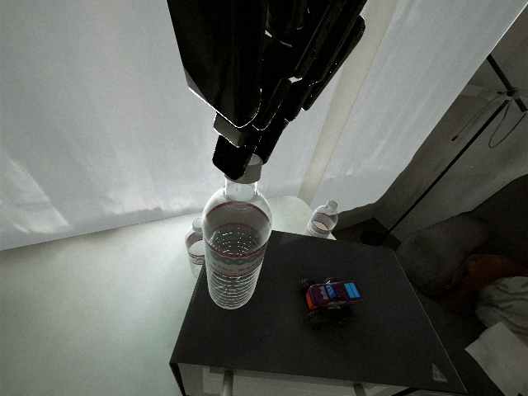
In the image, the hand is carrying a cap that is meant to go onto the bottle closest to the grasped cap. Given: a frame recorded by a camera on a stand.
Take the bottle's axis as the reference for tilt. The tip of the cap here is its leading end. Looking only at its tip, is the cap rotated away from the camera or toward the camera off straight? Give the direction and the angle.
Toward the camera, 7°
